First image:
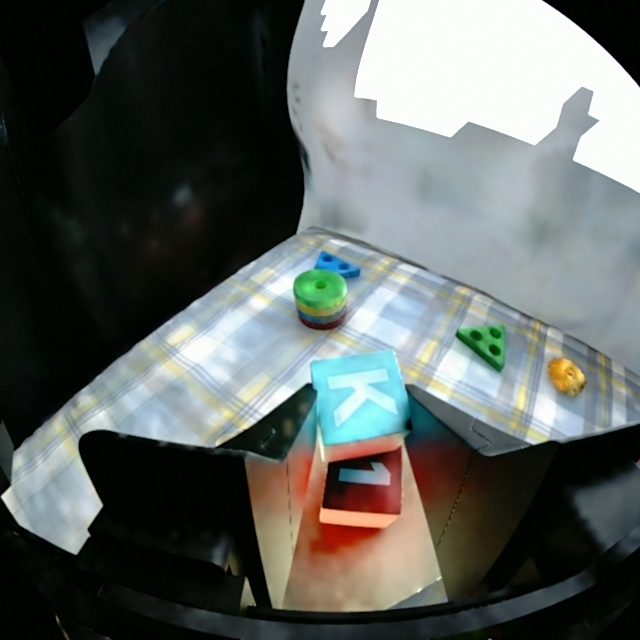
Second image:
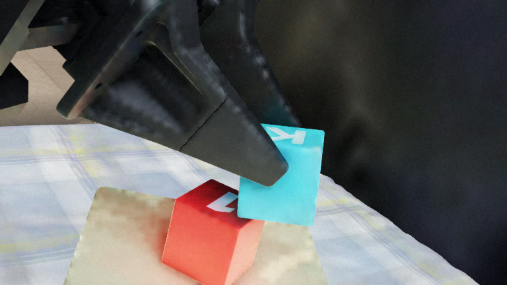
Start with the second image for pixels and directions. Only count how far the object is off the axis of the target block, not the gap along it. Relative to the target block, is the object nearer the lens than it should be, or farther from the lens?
Nearer

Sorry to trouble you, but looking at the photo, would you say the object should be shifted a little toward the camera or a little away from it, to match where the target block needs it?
away

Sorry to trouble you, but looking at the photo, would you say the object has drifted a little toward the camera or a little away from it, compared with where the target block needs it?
toward

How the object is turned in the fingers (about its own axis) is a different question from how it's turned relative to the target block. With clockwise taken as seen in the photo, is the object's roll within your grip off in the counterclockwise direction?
Yes

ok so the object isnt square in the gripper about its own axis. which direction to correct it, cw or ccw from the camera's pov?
cw

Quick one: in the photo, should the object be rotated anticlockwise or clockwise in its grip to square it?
It should be rotated clockwise in its grip.

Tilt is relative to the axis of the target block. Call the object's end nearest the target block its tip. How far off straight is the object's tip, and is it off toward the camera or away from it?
3°, toward the camera

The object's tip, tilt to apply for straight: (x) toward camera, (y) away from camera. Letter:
y

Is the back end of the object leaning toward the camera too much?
No

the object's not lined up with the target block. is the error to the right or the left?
to the right

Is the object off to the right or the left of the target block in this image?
The right

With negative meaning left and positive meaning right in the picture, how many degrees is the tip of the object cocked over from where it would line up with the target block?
10°

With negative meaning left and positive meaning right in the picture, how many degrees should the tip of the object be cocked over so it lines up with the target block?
-10°

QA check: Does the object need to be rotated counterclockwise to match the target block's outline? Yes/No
No
